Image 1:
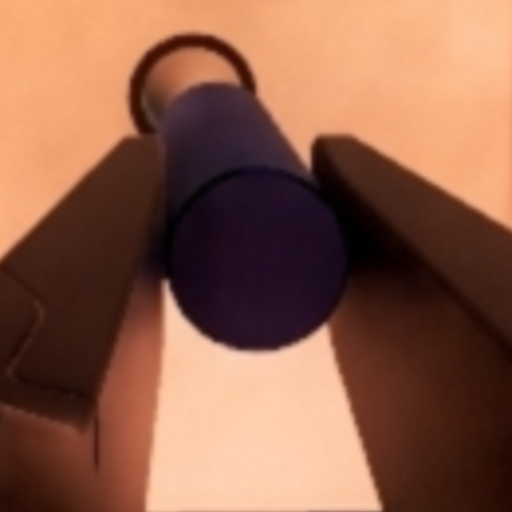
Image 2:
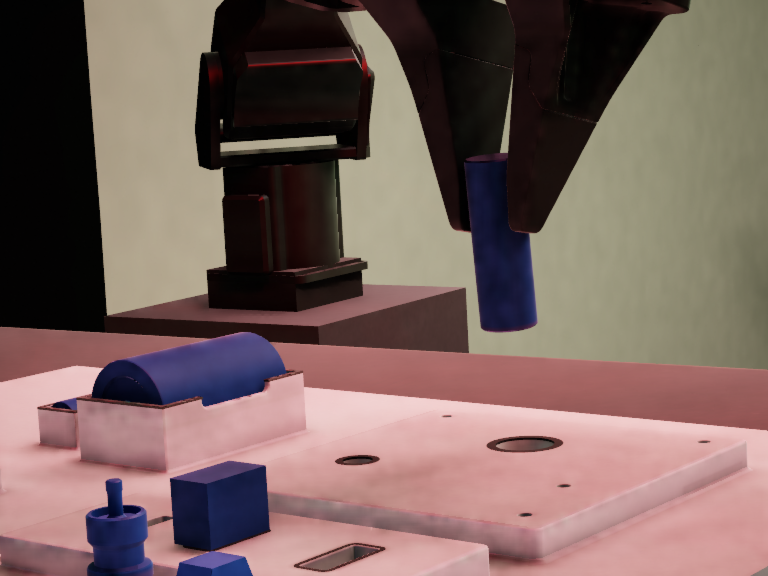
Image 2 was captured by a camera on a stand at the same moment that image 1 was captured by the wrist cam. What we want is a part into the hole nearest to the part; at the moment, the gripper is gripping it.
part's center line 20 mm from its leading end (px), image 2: [502, 257]
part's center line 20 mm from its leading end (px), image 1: [229, 178]
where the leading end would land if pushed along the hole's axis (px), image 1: [202, 81]
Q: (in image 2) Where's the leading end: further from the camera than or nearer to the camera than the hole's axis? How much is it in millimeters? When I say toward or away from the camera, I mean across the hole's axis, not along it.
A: 1.3 mm nearer
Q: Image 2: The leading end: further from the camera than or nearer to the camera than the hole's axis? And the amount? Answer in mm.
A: 1.3 mm nearer
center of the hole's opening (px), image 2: [524, 443]
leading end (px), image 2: [509, 326]
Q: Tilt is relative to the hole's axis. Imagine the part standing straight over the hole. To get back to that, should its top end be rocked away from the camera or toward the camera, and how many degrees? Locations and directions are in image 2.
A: Away from the camera, 3 degrees.
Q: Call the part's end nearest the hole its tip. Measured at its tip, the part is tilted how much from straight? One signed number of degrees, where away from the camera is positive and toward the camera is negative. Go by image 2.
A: +3°
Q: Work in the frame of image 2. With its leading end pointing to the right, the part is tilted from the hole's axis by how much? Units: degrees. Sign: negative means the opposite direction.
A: 3
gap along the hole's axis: 34.7 mm
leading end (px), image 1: [216, 141]
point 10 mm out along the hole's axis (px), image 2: [523, 409]
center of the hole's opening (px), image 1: [192, 97]
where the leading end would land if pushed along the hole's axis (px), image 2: [514, 445]
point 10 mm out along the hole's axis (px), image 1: [195, 112]
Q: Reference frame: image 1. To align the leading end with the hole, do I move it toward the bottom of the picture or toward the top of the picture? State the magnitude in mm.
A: 2.7 mm down
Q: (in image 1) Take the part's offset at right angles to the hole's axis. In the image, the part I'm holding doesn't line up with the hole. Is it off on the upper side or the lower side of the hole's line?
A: upper
